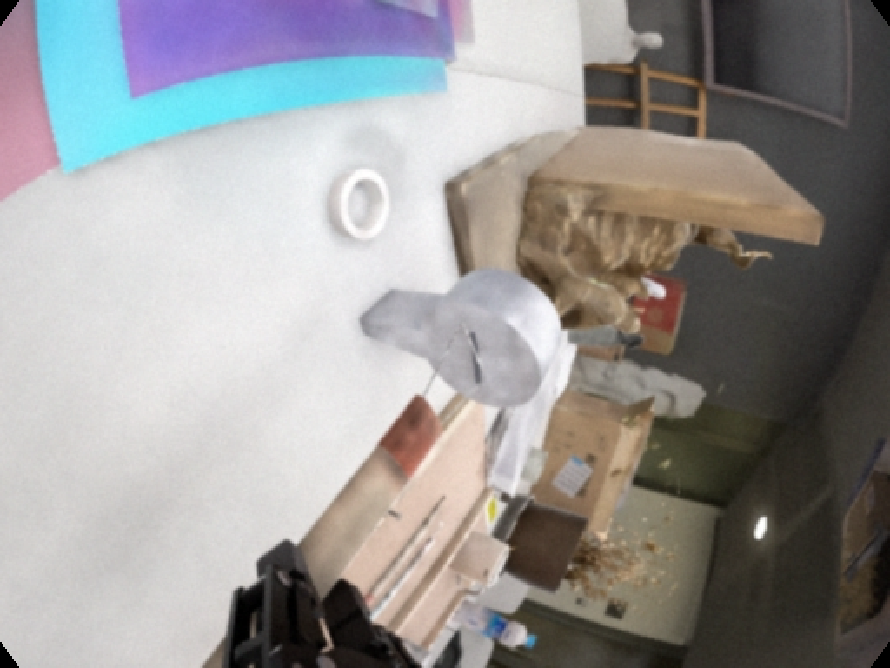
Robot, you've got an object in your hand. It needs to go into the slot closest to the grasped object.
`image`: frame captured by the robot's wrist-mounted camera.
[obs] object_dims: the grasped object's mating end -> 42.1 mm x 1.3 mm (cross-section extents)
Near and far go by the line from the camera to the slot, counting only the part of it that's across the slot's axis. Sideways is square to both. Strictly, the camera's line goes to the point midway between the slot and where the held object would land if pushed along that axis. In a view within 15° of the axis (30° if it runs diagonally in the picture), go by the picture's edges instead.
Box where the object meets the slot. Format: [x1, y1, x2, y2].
[200, 180, 630, 610]
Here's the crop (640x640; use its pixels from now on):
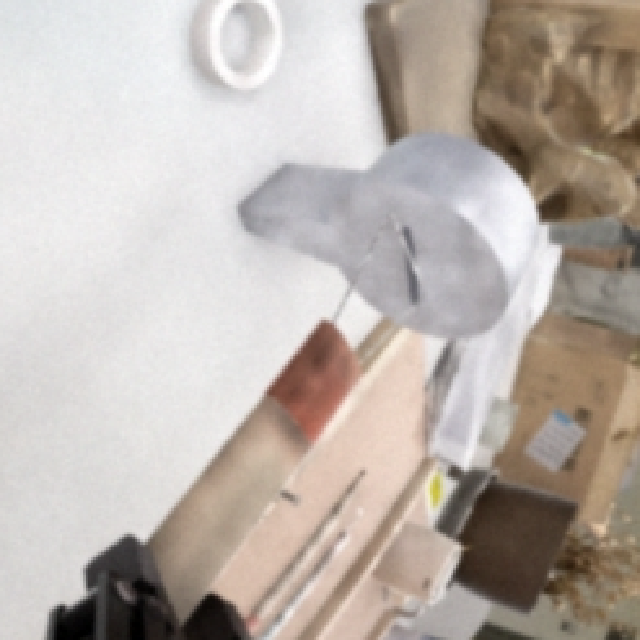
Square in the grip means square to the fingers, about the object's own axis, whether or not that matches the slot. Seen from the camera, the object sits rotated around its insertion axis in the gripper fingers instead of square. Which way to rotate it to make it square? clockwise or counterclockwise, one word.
counterclockwise
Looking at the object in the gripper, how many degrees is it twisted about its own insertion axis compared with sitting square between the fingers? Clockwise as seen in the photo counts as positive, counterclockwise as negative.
8°
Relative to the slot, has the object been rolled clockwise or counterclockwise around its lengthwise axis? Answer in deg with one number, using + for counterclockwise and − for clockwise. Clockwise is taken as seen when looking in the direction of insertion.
14
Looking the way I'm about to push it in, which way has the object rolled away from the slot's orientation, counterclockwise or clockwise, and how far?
Counterclockwise, 14°.
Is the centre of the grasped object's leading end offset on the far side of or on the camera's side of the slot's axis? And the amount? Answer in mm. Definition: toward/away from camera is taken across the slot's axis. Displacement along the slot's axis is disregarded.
Camera's side, 11.9 mm
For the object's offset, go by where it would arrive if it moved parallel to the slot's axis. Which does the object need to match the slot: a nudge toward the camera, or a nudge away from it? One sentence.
It needs a nudge away from the camera.
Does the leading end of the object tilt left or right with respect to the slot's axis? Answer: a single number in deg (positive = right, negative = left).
0
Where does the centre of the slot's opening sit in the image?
(411, 269)
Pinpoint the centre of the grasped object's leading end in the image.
(410, 254)
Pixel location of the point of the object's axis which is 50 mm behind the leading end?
(340, 350)
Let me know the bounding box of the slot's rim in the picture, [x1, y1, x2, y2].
[401, 225, 419, 307]
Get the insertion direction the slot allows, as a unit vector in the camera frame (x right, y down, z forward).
[0.51, -0.60, 0.62]
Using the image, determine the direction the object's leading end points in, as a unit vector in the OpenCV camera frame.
[0.50, -0.61, 0.62]
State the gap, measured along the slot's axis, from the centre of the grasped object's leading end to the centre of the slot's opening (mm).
3.8 mm
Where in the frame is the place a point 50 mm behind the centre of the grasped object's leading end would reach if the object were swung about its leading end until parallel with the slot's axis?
(340, 349)
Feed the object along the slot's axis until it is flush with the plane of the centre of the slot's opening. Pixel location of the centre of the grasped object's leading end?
(414, 248)
